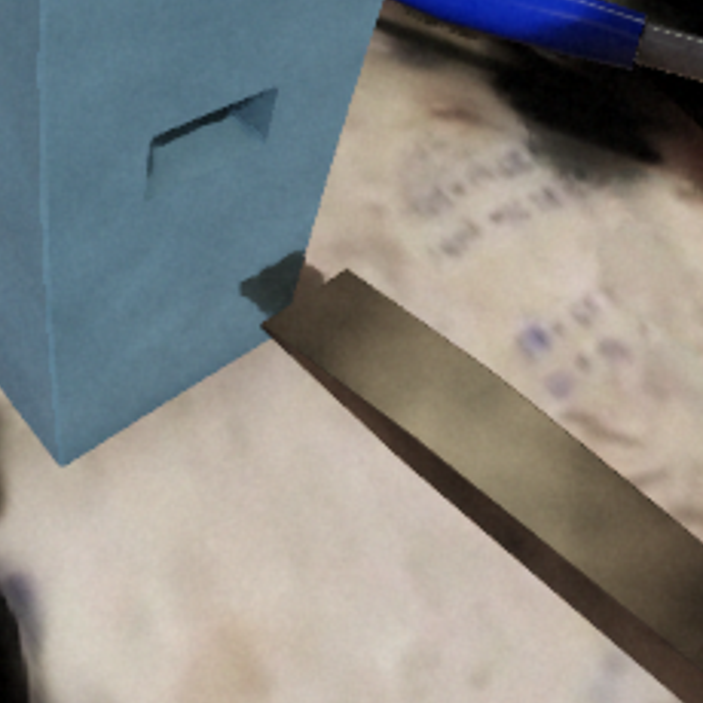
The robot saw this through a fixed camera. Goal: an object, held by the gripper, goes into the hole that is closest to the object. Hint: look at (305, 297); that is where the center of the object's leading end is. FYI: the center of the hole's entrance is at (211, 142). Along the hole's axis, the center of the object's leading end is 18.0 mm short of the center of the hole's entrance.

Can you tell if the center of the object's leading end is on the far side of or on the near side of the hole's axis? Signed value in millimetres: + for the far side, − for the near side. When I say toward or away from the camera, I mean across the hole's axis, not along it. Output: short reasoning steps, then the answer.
Leading end at (305, 297), hole at (211, 142)
Gap along the axis ≈ 18.0 mm
Pushed straight in, it lands at (178, 167)
Its miss has a component of 5.5 px to the near side
Scale that way ≈ 5.86 px/mm
Offset = 5.5 / 5.86 = 0.9 mm
Final answer: -0.9
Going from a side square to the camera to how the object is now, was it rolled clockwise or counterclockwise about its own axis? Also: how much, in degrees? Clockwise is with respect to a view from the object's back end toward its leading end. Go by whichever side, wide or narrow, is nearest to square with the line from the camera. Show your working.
Across its leading end, its midline runs from (261, 325) to (346, 270)
Square to the camera, that would run from (267, 343) to (343, 251)
So it's rolled about 36° clockwise
Final answer: clockwise, 36°
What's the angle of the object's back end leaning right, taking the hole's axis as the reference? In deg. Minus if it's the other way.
6
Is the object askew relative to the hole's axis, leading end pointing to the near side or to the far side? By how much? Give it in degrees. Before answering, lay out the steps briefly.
If it were straight, the object would be seen about 68° from end-on
It's seen about 64° from end-on
Its back end leans 68 - 64 = 4° to the near side, so its leading end points to the far side
Final answer: far side, 4°
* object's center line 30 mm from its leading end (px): (586, 531)
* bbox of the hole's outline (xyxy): [143, 85, 279, 202]
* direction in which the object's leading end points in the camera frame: [-0.73, -0.63, 0.26]
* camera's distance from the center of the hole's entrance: 8.9 cm
